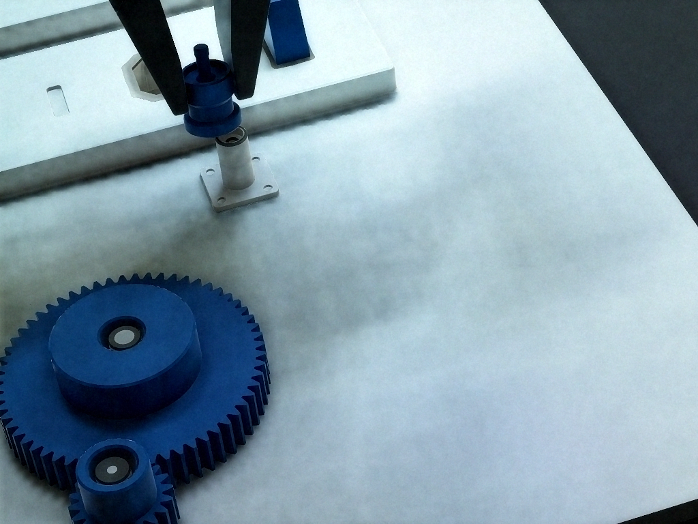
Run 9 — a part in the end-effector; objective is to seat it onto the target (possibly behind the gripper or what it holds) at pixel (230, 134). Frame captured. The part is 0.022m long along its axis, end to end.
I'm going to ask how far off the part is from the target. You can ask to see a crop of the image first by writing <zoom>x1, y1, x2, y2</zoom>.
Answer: <zoom>130, 20, 270, 160</zoom>
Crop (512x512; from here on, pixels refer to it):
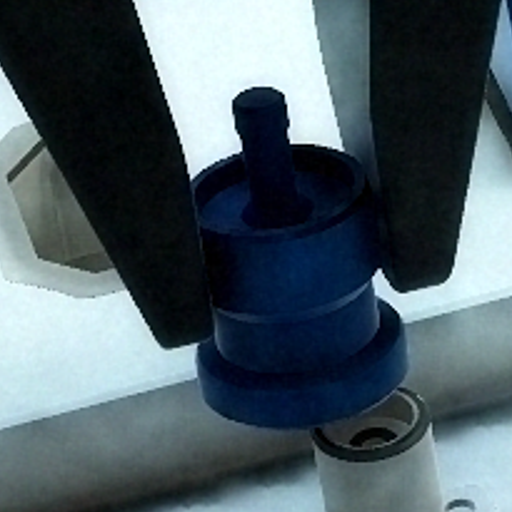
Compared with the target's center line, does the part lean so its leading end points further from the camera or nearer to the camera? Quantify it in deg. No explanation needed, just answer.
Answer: 7 deg nearer
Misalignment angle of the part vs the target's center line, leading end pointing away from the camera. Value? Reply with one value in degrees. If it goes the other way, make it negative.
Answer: -7
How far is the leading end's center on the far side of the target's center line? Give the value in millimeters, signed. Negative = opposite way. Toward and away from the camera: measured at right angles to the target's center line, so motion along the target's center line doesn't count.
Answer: 2.7
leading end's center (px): (306, 378)
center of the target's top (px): (368, 418)
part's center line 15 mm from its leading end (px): (273, 191)
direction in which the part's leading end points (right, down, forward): [0.11, 0.81, 0.57]
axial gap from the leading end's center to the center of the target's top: 2.3 mm
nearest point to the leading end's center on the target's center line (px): (364, 392)
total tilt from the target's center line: 7 deg
